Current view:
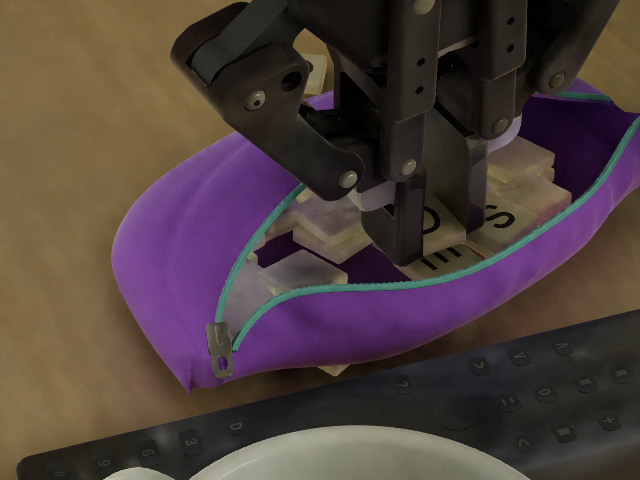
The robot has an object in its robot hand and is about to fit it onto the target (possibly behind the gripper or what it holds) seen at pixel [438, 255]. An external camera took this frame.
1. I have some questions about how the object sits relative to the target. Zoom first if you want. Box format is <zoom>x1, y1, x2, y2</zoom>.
<zoom>330, 120, 560, 350</zoom>
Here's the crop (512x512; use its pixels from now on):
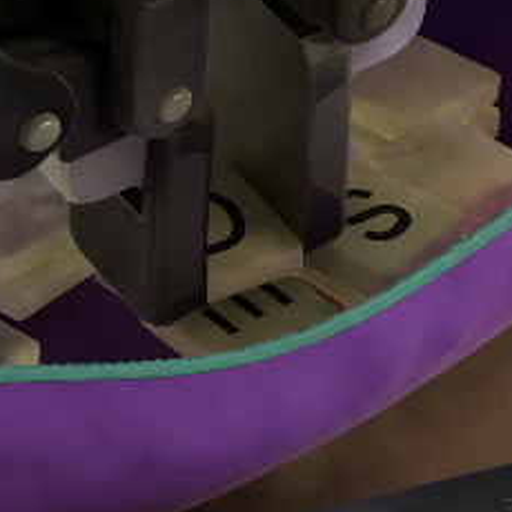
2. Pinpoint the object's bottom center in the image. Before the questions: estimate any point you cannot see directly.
(207, 246)
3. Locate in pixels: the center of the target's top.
(241, 301)
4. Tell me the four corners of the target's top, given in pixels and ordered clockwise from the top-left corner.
(136, 293), (246, 237), (347, 310), (236, 368)
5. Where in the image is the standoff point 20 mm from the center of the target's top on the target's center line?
(251, 175)
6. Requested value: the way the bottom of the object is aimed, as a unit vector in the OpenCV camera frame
[0.04, 0.68, 0.73]
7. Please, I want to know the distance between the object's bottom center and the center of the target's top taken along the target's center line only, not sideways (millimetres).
4 mm
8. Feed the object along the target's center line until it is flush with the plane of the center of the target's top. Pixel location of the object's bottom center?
(205, 271)
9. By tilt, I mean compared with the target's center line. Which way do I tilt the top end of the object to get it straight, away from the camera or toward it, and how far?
Away from the camera, 9 degrees
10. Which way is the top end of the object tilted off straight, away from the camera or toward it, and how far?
Toward the camera, 9 degrees
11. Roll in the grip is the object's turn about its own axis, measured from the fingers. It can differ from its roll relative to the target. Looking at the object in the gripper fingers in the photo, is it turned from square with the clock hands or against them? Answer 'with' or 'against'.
with
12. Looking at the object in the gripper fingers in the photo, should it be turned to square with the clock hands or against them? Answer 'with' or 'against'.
against
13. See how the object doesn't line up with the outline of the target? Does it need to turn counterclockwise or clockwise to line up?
counterclockwise
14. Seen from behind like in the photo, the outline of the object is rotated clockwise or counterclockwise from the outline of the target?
clockwise
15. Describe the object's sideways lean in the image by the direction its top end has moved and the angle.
Left, 3°
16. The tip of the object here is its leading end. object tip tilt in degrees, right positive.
3
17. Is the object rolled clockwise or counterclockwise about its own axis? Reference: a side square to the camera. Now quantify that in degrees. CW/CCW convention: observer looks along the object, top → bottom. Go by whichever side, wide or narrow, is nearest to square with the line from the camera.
Counterclockwise, 26°
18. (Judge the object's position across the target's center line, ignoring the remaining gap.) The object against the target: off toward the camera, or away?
away
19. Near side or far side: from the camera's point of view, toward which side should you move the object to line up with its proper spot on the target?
Near side
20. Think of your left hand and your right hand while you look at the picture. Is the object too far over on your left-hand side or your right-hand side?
It's too far over on the left-hand side.
